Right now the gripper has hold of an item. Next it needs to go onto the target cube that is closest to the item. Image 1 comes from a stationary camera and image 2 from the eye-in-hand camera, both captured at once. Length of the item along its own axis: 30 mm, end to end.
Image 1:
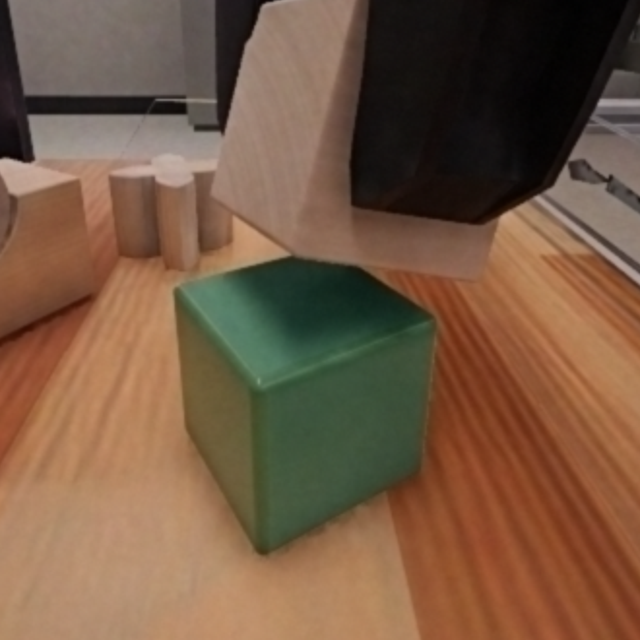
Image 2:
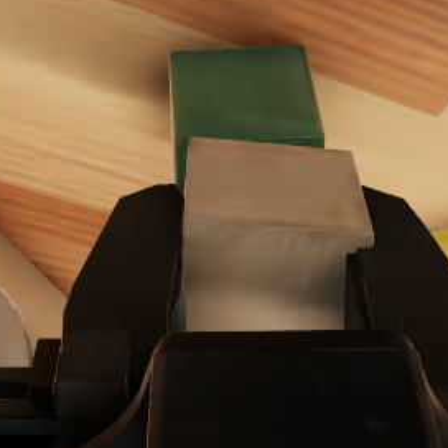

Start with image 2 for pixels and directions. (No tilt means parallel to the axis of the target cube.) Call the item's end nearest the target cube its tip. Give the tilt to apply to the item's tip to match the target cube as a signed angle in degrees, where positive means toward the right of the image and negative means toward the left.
-2°

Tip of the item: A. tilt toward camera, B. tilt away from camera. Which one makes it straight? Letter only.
A

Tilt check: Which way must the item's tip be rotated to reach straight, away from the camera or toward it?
The tip must be rotated 20° toward the camera.

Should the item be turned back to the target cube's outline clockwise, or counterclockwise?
counterclockwise

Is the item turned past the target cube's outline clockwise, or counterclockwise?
clockwise

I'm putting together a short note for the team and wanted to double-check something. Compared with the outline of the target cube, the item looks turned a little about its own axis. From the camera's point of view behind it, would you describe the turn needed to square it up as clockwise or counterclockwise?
Counterclockwise

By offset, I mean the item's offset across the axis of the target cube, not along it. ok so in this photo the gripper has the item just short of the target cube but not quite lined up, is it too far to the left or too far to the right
too far to the right

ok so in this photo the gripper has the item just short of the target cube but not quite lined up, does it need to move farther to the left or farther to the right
farther to the left

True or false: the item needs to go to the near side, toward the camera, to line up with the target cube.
False

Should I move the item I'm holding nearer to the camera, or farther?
I should move it farther.

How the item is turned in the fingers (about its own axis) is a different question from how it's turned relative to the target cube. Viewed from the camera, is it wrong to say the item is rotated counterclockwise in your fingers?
Yes
